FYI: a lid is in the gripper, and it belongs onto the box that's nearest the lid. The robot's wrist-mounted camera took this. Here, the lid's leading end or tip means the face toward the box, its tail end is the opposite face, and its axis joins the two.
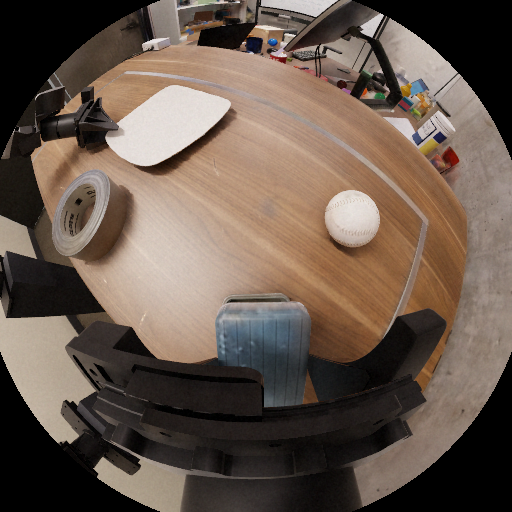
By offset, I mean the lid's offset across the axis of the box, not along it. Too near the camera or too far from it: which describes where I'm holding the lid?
Too far from it.
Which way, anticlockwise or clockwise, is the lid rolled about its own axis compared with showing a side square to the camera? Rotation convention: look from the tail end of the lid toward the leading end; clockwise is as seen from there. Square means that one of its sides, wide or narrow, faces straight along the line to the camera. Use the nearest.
clockwise
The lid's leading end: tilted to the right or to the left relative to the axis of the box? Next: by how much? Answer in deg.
right, 8°
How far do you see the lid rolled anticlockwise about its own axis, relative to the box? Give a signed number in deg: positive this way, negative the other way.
0
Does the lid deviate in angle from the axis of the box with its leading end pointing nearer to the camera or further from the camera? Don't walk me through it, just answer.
nearer
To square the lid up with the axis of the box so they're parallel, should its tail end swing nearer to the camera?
yes
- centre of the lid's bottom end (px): [262, 362]
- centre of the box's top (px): [258, 346]
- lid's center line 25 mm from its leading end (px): [263, 378]
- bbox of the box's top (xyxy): [223, 295, 289, 390]
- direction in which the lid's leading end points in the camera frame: [0.01, 0.01, 1.00]
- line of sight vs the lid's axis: 32°
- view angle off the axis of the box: 18°
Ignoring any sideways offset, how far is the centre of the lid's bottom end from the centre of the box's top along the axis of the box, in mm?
Unclear at this size: probably 29 to 52 mm. A closer look would settle it.
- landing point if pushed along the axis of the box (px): [258, 350]
